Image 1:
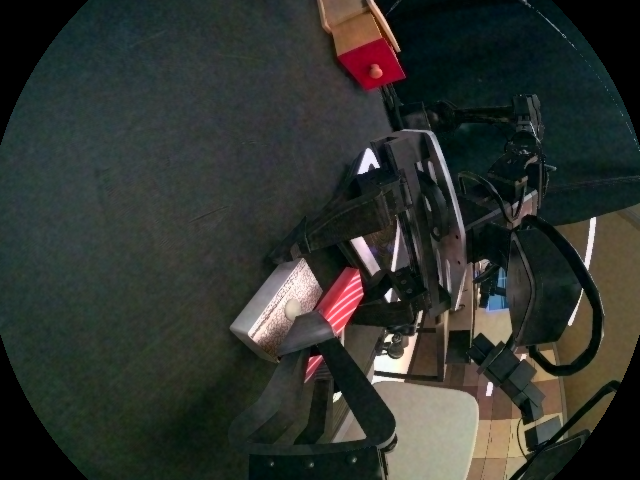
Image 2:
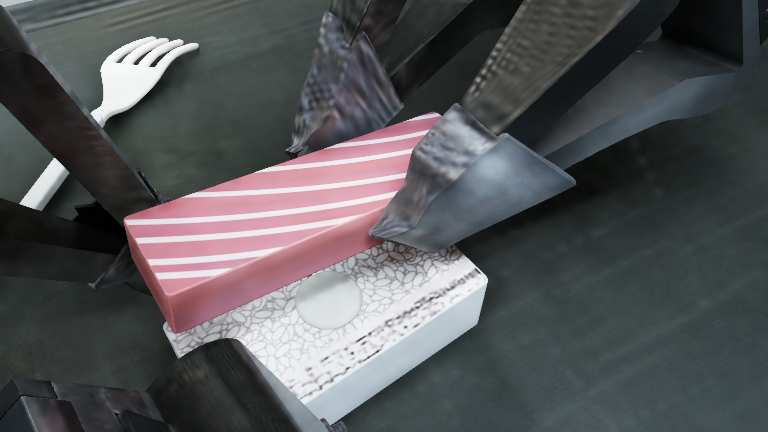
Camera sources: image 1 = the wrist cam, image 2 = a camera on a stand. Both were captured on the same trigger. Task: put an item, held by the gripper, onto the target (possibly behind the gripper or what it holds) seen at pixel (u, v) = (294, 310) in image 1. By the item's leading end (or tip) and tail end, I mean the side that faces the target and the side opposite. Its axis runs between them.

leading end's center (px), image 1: (321, 319)
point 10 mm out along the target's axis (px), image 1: (305, 311)
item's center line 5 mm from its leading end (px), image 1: (328, 322)
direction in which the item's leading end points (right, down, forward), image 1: [-0.81, -0.10, 0.58]
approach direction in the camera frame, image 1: [-0.81, 0.11, 0.57]
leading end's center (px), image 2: (325, 222)
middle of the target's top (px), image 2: (328, 296)
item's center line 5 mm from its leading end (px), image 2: (324, 204)
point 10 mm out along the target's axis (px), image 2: (326, 272)
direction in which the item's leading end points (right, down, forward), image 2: [-0.02, 0.78, 0.62]
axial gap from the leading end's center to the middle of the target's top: 22.0 mm
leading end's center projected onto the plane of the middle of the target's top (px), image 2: (330, 280)
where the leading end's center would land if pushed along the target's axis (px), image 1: (294, 316)

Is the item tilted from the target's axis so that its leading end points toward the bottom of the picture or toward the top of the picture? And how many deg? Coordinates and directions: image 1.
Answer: up, 12°

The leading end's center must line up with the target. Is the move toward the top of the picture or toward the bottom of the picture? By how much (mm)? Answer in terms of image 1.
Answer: up, 4.3 mm

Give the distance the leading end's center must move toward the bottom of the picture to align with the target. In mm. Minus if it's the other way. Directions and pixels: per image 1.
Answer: -4.3
